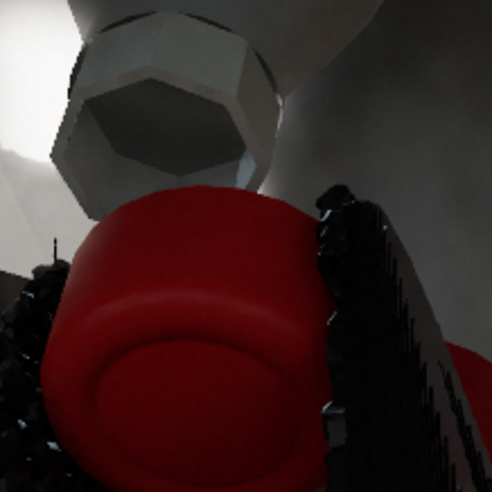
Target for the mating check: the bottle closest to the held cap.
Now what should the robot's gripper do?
Tilt the held cap's tail end 4° away from the camera, pivoting on its leading end. Shift the held cap 9 mm left and 1 mm toward the camera. Then guide it straight on.
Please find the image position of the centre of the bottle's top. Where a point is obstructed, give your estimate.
[157, 161]
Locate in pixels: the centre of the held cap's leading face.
[216, 312]
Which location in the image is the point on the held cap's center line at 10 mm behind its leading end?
[202, 385]
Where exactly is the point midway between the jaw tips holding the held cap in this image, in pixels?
[213, 256]
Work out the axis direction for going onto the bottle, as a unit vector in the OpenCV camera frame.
[0.20, -0.68, 0.70]
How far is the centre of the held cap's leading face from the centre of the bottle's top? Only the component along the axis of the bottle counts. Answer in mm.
20 mm
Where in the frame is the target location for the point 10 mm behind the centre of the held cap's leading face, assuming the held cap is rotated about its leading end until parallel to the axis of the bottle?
[201, 390]
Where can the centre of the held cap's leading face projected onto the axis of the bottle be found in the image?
[122, 285]
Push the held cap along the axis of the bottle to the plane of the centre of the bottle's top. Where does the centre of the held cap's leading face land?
[240, 185]
